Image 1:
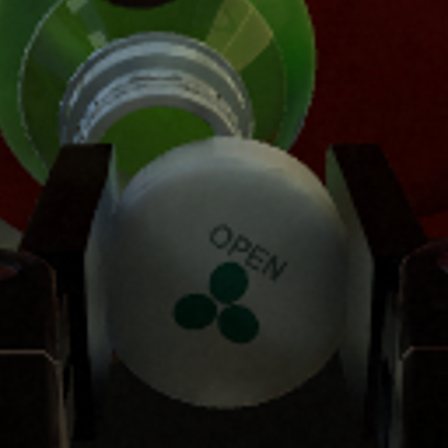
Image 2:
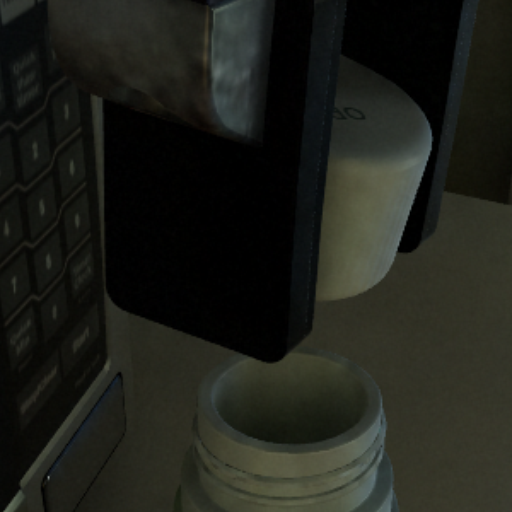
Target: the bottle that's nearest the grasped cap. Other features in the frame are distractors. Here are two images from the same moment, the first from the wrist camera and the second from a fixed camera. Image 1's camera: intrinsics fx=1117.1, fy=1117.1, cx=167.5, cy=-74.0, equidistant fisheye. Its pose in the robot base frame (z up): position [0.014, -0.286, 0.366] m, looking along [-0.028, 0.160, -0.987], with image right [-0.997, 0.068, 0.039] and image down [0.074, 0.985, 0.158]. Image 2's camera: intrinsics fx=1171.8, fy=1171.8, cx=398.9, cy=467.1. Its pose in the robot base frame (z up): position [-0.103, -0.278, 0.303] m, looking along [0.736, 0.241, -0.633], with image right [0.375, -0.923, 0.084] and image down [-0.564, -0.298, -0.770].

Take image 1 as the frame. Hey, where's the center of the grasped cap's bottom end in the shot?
(224,251)
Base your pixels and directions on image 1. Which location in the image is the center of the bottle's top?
(160,172)
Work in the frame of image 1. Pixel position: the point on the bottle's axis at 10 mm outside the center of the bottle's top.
(162,198)
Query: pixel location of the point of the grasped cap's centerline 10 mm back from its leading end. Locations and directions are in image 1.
(225,272)
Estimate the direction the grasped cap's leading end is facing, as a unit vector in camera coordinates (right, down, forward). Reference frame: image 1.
[0.05, 0.05, 1.00]
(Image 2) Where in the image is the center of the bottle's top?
(290,395)
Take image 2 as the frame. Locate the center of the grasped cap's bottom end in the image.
(265,229)
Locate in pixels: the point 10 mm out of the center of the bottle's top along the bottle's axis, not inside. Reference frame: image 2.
(292,333)
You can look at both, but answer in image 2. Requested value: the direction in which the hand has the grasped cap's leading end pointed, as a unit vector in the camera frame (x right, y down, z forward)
[-0.30, 0.73, 0.62]
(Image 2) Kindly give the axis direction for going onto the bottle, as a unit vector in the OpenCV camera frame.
[-0.08, 0.77, 0.63]
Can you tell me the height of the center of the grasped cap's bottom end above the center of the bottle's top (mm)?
28
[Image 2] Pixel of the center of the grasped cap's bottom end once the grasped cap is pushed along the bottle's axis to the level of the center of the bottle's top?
(263,423)
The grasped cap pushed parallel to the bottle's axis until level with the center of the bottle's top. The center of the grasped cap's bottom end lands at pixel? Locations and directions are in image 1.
(208,170)
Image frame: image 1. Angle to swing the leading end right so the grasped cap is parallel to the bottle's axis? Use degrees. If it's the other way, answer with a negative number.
-3
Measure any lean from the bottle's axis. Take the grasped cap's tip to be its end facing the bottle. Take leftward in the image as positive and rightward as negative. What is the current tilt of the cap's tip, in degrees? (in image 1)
-3°
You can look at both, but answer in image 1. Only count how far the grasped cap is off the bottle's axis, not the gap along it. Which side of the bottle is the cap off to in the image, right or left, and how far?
Right, 7 mm
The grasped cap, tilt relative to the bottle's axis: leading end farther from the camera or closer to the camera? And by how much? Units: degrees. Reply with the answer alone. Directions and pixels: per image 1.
12° farther
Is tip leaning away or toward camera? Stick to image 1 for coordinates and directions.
away
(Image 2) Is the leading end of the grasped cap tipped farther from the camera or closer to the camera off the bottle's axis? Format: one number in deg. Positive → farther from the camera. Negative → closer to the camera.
2
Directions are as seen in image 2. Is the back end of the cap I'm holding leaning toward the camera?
Yes.
